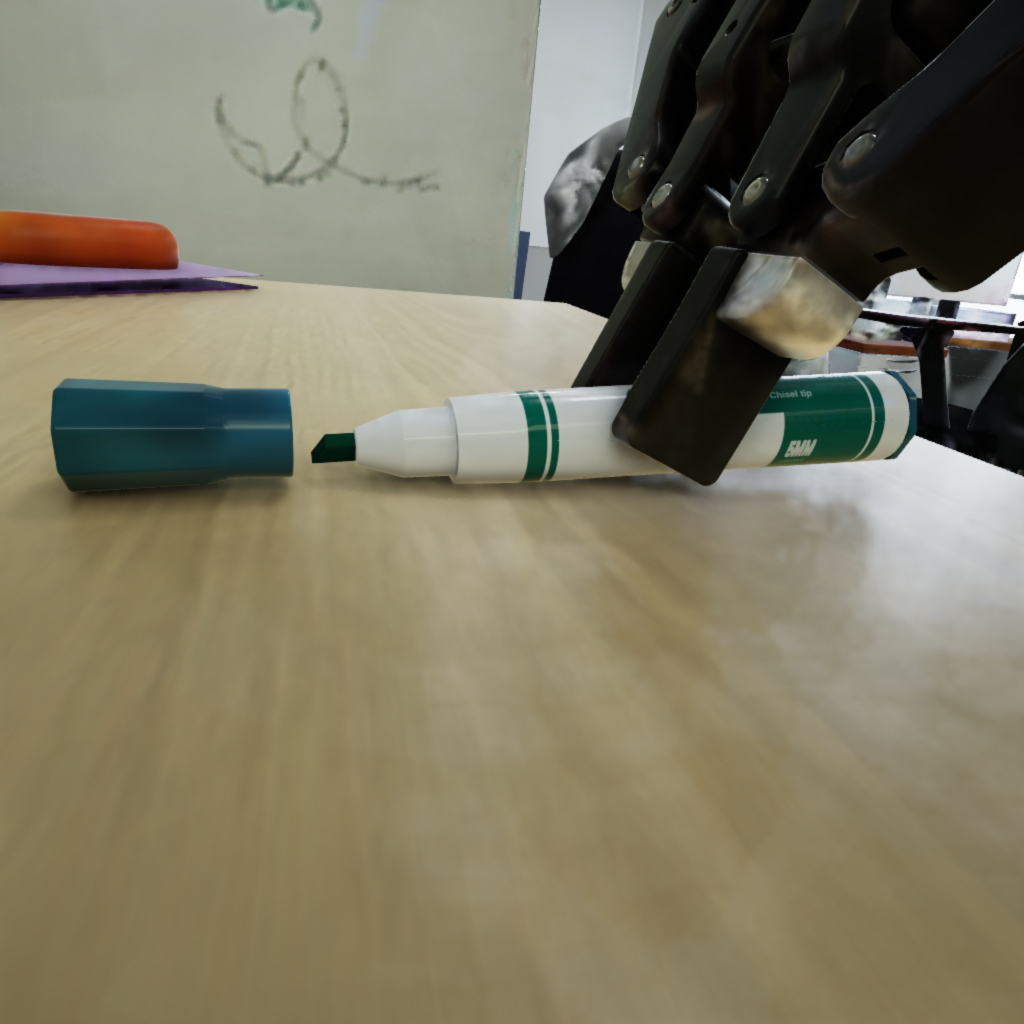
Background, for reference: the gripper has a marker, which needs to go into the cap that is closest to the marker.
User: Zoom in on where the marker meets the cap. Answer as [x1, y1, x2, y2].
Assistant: [240, 360, 450, 570]
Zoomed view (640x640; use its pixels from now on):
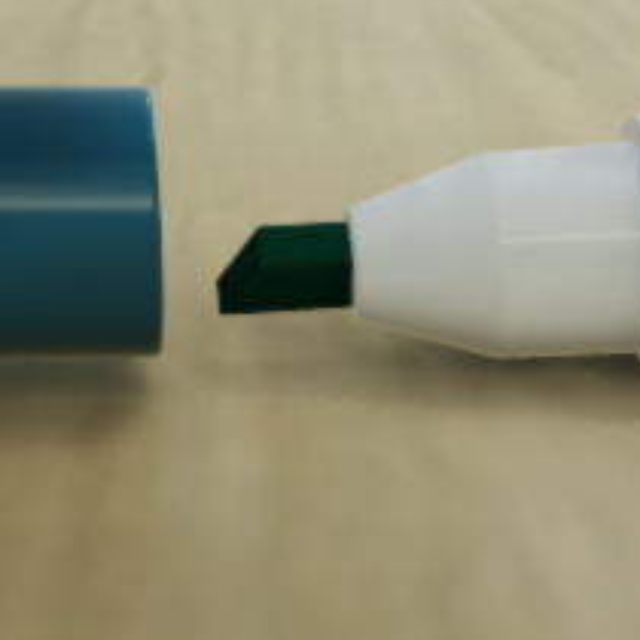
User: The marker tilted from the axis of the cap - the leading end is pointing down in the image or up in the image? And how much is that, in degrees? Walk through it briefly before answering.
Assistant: Leading end at (216, 282)
20 mm back along its center line: (562, 261)
If it were straight, that would be at (560, 275)
The difference has a component of 13.9 px up in the image
At about 16.74 px/mm, that's 13.9 / 16.74 = 0.8 mm
Its rear end leans asin(0.8 / 20) = 2° that way, so its leading end points down in the image
Answer: 2° down
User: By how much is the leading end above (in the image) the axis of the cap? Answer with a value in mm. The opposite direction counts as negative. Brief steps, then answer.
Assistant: Leading end at (216, 282), cap at (155, 222)
Gap along the axis ≈ 3.4 mm
Pushed straight in, it lands at (154, 283)
Its miss has a component of 61.3 px down in the image
Scale that way ≈ 18.02 px/mm
Offset = 61.3 / 18.02 = 3.4 mm
Answer: -3.4
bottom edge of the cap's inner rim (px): (160, 341)
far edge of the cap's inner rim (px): (150, 223)
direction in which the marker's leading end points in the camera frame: [-0.96, 0.08, -0.26]
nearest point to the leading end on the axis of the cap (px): (219, 221)
